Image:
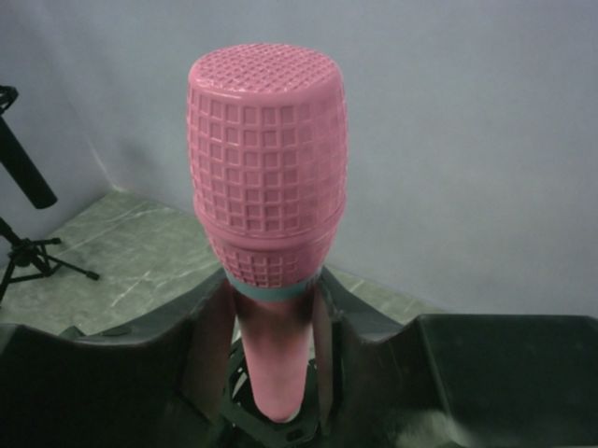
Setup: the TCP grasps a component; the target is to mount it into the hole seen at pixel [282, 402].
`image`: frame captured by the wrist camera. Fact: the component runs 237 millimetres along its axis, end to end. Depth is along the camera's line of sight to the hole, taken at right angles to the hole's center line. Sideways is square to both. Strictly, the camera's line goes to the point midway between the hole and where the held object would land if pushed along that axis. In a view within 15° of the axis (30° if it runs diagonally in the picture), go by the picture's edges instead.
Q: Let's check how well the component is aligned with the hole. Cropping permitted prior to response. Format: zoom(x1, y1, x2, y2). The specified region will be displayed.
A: zoom(230, 338, 340, 448)
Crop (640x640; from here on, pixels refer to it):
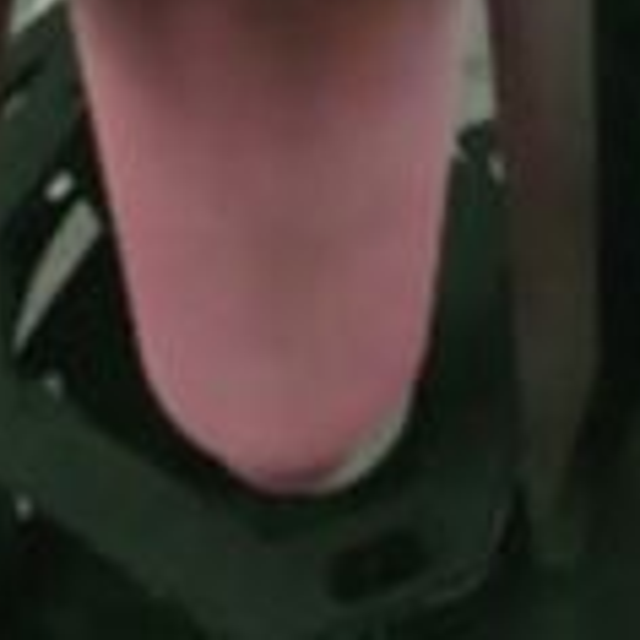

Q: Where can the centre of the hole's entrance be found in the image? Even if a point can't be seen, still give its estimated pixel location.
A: (307,372)

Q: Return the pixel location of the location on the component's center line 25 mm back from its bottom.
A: (286,349)

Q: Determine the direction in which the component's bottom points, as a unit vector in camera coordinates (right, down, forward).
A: [-0.03, 0.72, 0.69]

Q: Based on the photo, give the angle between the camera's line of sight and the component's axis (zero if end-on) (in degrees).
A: 17

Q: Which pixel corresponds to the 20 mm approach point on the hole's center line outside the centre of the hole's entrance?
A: (286,320)

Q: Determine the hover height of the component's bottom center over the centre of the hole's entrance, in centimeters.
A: 2.3

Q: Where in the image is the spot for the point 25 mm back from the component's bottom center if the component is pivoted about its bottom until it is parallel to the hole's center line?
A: (256,352)

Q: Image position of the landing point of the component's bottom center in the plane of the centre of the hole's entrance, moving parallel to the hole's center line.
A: (315,479)

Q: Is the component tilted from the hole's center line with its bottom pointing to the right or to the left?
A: Left

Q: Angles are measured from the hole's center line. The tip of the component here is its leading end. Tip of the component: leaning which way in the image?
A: Left

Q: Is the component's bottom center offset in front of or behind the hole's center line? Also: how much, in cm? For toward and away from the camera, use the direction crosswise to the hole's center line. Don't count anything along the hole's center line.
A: 1.2 cm in front

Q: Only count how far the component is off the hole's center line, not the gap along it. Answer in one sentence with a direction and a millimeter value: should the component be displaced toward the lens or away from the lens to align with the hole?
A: It should be displaced 12 mm away from the lens.
